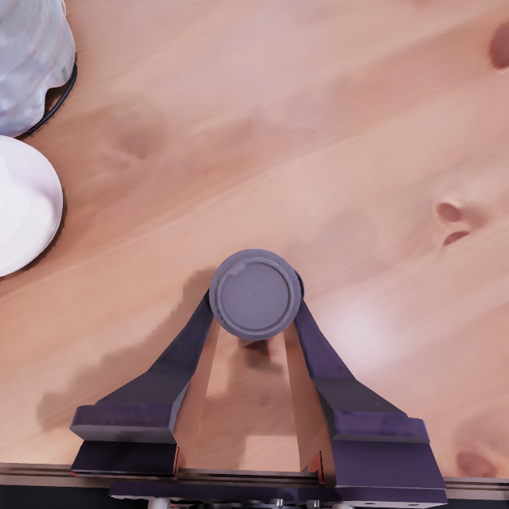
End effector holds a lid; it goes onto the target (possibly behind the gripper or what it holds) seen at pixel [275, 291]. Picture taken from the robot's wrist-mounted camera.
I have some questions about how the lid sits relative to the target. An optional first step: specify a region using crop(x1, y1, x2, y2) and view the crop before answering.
crop(170, 220, 370, 420)
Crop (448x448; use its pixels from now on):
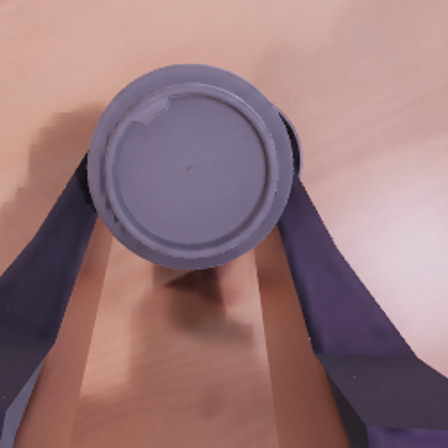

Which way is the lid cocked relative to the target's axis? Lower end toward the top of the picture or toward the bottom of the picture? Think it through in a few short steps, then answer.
Lower end at (190, 165)
10 mm back along its center line: (191, 174)
If it were straight, that would be at (190, 160)
The difference has a component of 13.8 px toward the bottom of the picture
At about 6.06 px/mm, that's 13.8 / 6.06 = 2.3 mm
Its tail end leans asin(2.3 / 10) = 13° that way, so its lower end points toward the top of the picture
Final answer: up

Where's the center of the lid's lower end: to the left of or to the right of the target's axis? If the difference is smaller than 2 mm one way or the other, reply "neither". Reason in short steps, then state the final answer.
Lower end at (190, 165), target at (235, 158)
Gap along the axis ≈ 35.2 mm
Pushed straight on, it lands at (189, 178)
Its miss has a component of 45.9 px to the left
Scale that way ≈ 4.44 px/mm
Offset = 45.9 / 4.44 = 10.3 mm
Final answer: left

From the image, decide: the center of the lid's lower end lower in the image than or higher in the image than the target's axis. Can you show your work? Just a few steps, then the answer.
Lower end at (190, 165), target at (235, 158)
Gap along the axis ≈ 35.2 mm
Pushed straight on, it lands at (189, 178)
Its miss has a component of 19.2 px toward the bottom of the picture
Scale that way ≈ 4.46 px/mm
Offset = 19.2 / 4.46 = 4.3 mm
Final answer: lower

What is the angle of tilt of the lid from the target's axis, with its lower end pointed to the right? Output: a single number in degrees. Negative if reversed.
-1

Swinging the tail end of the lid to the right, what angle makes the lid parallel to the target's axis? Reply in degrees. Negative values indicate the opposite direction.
-1

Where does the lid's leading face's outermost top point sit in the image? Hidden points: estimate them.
(190, 63)

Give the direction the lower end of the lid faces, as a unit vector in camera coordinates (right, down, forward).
[-0.03, -0.03, 1.00]

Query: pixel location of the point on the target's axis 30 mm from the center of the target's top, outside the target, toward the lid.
(245, 144)

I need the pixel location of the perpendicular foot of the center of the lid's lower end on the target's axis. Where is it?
(247, 141)
